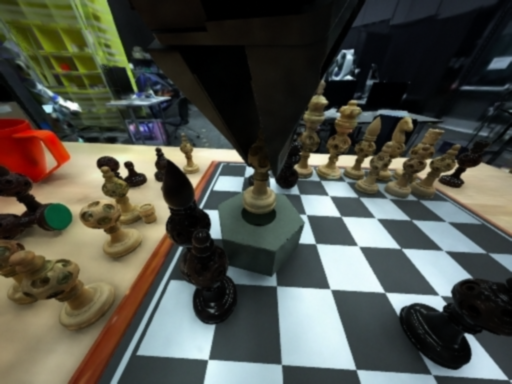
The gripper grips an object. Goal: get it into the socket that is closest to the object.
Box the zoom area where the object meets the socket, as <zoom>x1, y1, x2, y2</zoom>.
<zoom>200, 100, 350, 250</zoom>
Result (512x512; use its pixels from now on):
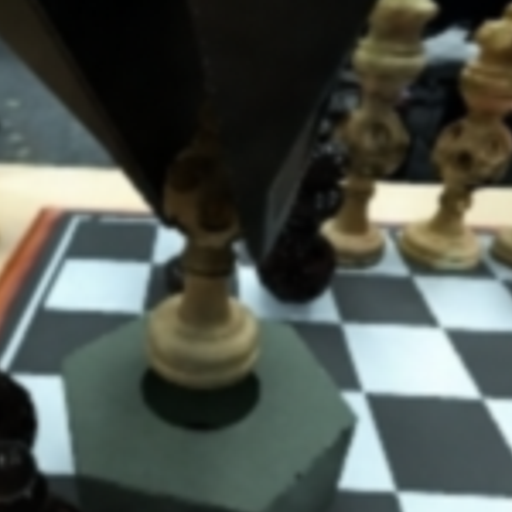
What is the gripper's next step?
Move the object 0.0068 m to the near side. Then slide it straight in.
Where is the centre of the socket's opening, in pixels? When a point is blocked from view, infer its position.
x=201, y=385
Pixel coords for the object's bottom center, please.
x=202, y=353
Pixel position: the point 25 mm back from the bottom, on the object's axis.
x=208, y=267
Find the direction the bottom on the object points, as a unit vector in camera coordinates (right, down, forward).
[-0.04, 0.81, 0.58]
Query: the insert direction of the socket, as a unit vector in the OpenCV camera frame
[-0.03, 0.81, 0.58]
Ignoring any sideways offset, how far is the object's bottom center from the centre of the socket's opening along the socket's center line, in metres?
0.0047 m
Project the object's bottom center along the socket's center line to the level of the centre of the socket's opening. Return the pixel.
x=201, y=367
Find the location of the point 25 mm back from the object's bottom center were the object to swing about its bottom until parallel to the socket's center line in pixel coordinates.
x=207, y=267
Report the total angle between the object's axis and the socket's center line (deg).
1
